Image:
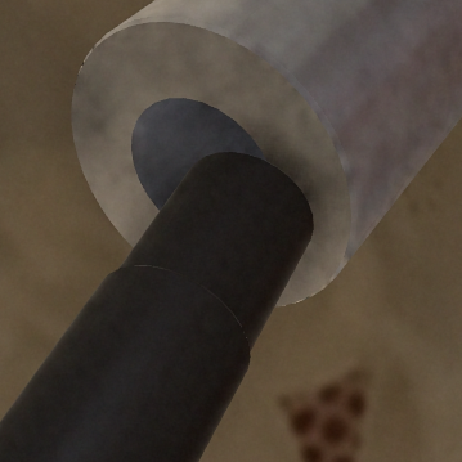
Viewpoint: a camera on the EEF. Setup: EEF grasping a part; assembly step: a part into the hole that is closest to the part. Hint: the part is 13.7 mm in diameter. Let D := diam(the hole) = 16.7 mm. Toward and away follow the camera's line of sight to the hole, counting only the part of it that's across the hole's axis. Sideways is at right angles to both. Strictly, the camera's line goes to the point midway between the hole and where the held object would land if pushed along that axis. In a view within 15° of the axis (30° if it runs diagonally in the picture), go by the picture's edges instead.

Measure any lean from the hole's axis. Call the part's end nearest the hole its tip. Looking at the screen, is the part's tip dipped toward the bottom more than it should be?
No
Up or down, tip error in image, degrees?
Up 8°
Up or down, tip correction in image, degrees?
Down 8°
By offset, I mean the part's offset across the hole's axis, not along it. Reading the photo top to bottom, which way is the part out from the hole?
Toward the bottom
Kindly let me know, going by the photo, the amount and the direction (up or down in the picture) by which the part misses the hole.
Down, 5.3 mm
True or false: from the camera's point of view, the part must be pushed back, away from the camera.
True
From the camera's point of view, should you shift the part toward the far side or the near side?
The far side
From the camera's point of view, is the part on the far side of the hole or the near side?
The near side
